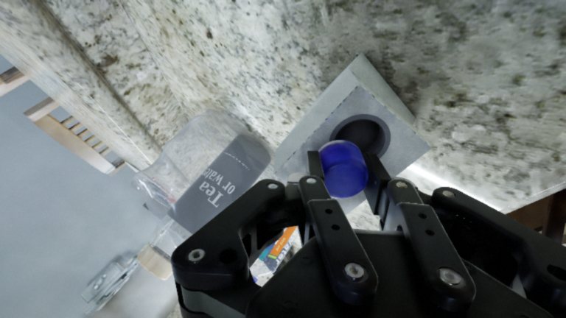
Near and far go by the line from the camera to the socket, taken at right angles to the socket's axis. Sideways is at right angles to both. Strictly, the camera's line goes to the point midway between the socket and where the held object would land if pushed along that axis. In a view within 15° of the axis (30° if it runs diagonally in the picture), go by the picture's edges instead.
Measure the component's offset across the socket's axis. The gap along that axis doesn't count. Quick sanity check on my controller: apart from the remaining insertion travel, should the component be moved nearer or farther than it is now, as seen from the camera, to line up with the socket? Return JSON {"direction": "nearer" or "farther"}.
{"direction": "nearer"}
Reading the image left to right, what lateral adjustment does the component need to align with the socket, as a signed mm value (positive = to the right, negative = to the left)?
+16.4 mm
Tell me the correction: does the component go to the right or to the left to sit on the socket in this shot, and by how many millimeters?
To the right, 16.4 millimeters
